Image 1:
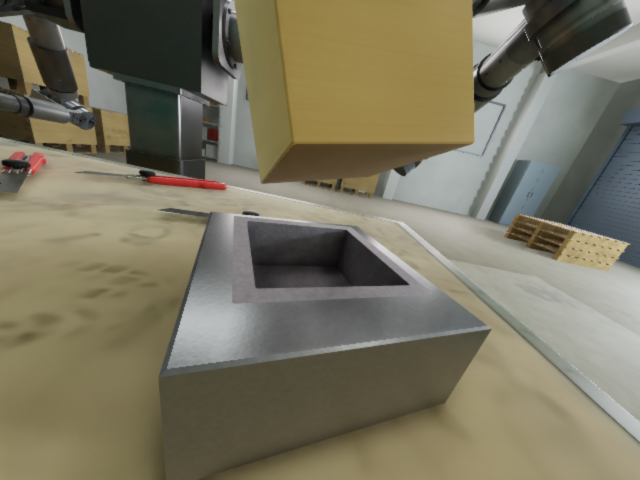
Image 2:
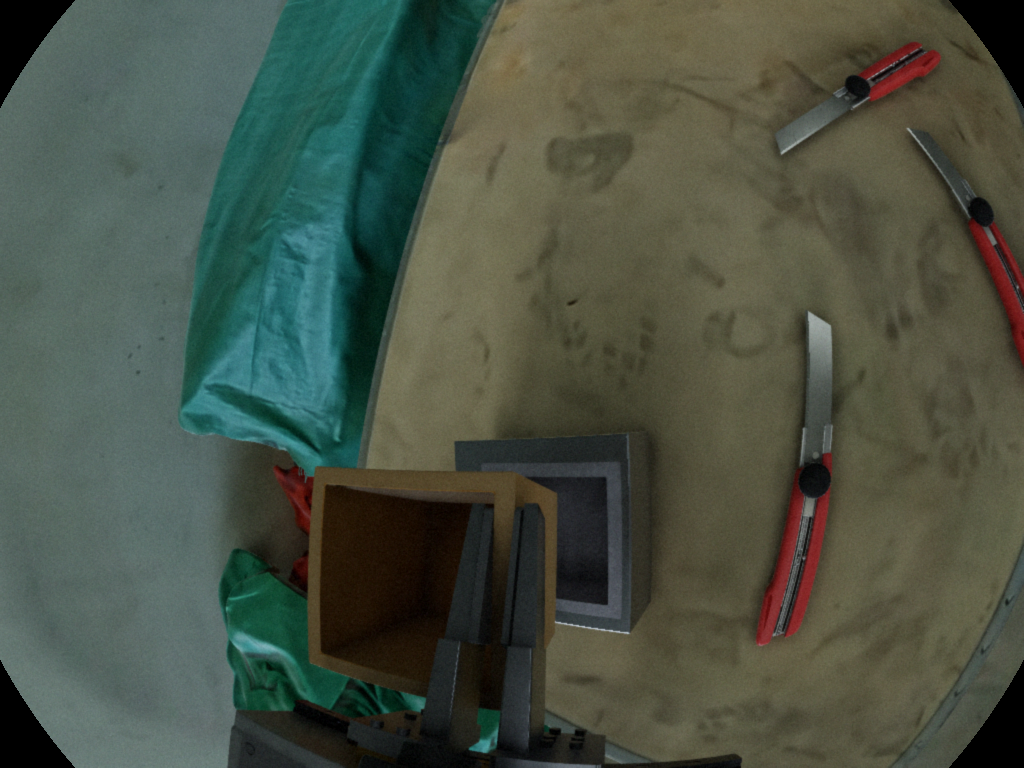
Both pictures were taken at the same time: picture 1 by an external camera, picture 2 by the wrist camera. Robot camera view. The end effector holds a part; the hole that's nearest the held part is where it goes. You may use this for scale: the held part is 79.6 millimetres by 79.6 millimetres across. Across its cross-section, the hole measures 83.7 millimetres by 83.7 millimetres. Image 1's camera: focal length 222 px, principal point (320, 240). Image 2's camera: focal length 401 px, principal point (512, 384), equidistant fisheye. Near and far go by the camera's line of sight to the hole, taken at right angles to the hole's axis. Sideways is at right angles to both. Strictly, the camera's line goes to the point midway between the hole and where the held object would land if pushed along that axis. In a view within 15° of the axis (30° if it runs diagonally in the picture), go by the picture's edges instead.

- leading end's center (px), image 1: (346, 167)
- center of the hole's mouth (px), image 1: (317, 248)
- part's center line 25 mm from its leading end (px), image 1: (342, 117)
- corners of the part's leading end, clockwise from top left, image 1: (292, 143), (475, 143), (368, 177), (260, 184)
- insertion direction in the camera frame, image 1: [-0.21, 0.91, 0.36]
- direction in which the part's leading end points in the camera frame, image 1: [0.11, 0.98, 0.13]
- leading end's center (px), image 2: (485, 561)
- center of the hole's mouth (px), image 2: (547, 539)
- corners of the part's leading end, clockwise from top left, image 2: (424, 490), (557, 492), (555, 633), (420, 619)
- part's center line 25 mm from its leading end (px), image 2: (470, 566)
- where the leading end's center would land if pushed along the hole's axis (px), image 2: (533, 540)
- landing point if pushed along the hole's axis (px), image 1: (325, 256)
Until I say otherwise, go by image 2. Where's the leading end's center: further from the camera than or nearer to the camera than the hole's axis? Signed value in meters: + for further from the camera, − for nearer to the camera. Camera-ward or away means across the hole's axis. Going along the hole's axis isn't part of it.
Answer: 0.010
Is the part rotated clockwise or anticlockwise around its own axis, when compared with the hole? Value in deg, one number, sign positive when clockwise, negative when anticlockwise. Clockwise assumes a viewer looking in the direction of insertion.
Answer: -1
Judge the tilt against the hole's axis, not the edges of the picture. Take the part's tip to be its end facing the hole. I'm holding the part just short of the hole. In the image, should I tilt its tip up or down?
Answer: Up
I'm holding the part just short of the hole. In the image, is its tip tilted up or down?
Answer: Down
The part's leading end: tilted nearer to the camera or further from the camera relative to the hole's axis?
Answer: further
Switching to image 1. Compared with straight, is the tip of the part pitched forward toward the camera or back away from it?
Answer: The tip is pitched forward toward the camera.
